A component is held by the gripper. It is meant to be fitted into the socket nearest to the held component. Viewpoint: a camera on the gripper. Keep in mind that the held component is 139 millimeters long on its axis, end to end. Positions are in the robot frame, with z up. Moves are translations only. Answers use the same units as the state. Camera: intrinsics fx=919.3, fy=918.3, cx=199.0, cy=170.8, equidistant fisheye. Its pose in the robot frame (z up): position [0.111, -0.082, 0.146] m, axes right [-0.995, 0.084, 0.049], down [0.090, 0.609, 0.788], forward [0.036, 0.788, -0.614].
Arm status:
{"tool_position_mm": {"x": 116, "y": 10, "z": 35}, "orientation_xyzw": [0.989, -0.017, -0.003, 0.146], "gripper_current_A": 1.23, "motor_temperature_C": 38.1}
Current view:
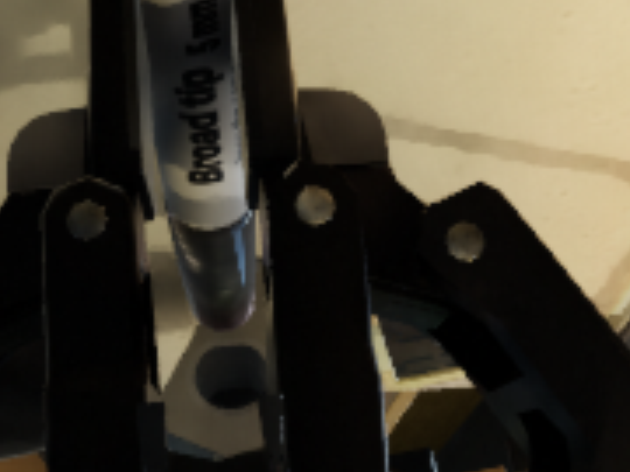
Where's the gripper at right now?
{"x": 116, "y": 10, "z": 35}
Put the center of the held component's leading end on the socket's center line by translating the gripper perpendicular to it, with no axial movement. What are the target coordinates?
{"x": 116, "y": 10, "z": 43}
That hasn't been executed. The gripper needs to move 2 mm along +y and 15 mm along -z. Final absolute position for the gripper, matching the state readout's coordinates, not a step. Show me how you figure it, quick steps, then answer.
Now at {"x": 116, "y": 10, "z": 35}
Move by {"x": 0, "y": 2, "z": -15}
x: 116 + 0 = 116
y: 10 + 2 = 12
z: 35 - 15 = 20
So: {"x": 116, "y": 12, "z": 20}
